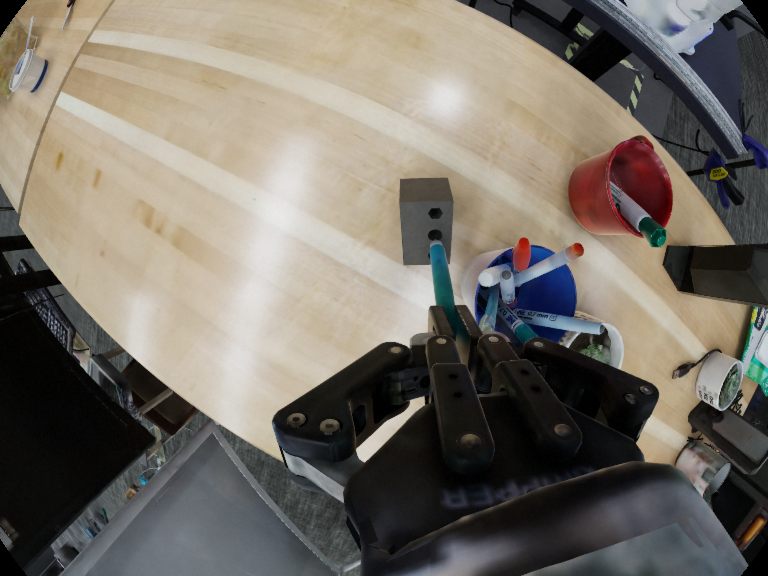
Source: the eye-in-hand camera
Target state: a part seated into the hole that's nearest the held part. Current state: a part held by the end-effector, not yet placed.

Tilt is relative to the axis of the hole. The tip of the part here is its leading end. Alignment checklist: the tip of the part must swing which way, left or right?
right
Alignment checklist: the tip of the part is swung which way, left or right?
left
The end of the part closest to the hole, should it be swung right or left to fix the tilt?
It should be swung right.
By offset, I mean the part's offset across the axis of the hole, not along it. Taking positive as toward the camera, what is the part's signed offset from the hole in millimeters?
-3.2 mm
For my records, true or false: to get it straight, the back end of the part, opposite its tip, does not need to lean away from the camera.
False
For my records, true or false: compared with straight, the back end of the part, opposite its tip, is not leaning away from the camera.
True
